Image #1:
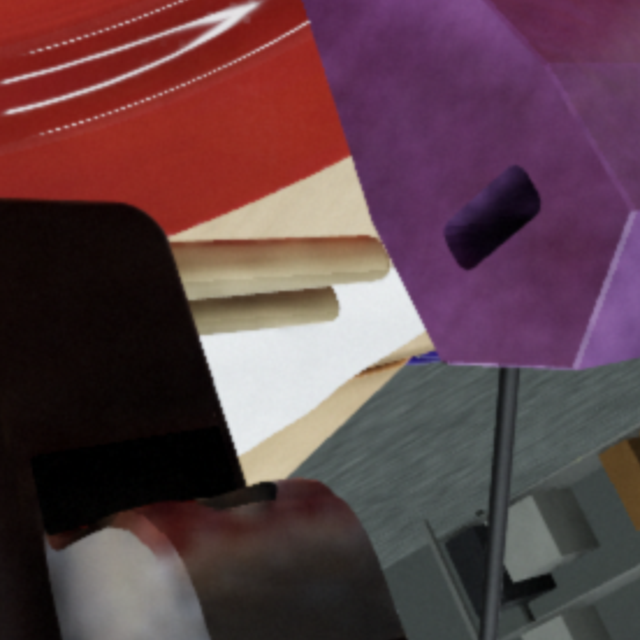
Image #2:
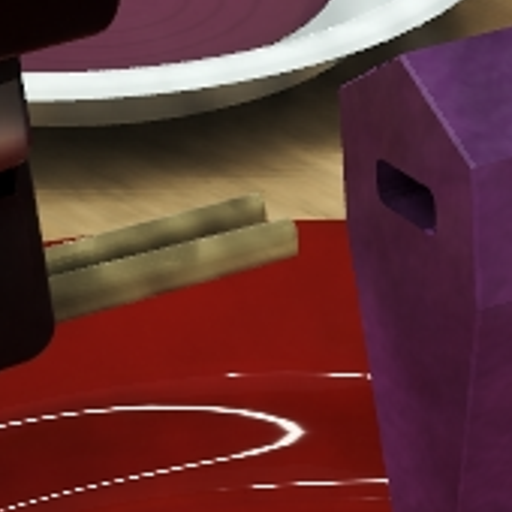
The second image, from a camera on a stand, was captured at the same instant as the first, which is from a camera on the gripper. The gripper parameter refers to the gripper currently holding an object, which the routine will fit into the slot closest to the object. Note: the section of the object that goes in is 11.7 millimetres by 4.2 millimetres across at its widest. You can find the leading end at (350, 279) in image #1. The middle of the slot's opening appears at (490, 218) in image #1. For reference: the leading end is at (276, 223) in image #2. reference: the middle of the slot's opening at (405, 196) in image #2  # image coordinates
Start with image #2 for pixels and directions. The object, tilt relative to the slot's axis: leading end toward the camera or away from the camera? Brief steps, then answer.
Leading end at (276, 223)
10 mm back along its center line: (193, 246)
If it were straight, that would be at (195, 246)
The difference has a component of 1.8 px away from the camera
At about 3.61 px/mm, that's 1.8 / 3.61 = 0.5 mm
Its back end leans asin(0.5 / 10) = 3° that way, so its leading end points toward the camera
=> Toward
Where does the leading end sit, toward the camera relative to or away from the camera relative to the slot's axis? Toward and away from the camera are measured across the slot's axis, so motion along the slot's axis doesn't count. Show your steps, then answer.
Image #2: leading end at (276, 223), slot at (405, 196)
Image #1: leading end at (350, 279), slot at (490, 218)
Let g be the gap along the axis, d the offset away from image #2's camera, and s the offset downward in image #2
s ≈ -0.9 mm
In image #2 it looks 14.4 mm out along the axis: 0.89 g + 0.45 d = 14.4
In image #1 it looks 4.5 mm across the axis (down is positive): -0.81 d - 0.58 s = 4.5
Solving: g = 18.7 mm, d = -4.9 mm
=> Toward
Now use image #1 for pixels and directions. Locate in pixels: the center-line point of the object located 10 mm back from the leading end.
(274, 284)
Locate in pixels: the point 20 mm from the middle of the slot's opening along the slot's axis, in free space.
(351, 231)
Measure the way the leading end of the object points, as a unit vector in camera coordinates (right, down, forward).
[0.75, 0.06, 0.65]
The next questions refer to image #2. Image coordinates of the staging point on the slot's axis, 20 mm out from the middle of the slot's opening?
(250, 239)
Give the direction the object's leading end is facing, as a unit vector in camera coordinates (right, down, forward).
[0.87, -0.24, 0.43]
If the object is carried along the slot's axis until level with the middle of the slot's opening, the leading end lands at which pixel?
(422, 183)
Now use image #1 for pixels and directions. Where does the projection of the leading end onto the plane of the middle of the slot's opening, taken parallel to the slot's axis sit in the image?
(479, 263)
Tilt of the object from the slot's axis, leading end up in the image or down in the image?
Down
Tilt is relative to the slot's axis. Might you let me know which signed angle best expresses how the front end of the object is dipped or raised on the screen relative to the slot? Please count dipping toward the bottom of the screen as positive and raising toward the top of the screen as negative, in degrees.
+2°
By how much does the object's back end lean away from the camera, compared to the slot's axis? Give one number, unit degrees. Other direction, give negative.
-2
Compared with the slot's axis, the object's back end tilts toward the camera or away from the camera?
Toward
